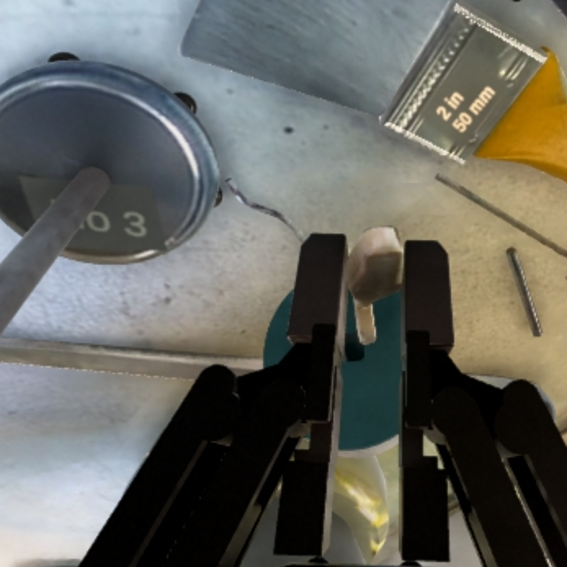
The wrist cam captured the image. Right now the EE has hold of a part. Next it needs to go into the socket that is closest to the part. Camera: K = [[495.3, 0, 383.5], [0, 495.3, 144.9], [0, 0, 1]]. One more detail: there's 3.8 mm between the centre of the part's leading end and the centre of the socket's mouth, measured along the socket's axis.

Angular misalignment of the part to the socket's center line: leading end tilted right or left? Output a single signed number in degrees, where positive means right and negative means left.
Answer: 0
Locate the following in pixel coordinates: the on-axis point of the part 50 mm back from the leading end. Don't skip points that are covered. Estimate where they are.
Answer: (359, 275)
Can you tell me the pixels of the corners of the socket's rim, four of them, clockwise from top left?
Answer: (338, 334), (362, 331), (365, 359), (340, 362)
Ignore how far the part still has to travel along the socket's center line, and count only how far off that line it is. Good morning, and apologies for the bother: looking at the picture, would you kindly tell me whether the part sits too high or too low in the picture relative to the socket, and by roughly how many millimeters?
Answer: Too high, by 2.6 mm
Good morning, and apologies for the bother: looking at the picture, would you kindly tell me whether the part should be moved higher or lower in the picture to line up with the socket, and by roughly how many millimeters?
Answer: Lower, by 2.6 mm
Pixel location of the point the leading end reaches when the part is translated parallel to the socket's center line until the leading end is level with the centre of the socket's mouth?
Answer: (367, 337)
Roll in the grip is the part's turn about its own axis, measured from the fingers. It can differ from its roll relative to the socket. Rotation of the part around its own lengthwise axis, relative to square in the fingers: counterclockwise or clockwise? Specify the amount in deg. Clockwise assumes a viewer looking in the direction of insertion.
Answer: Counterclockwise, 15°
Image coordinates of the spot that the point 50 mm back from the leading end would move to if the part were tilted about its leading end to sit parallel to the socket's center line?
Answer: (359, 271)
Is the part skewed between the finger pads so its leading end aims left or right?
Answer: Right
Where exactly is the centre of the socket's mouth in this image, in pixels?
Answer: (351, 346)
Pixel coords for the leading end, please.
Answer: (366, 334)
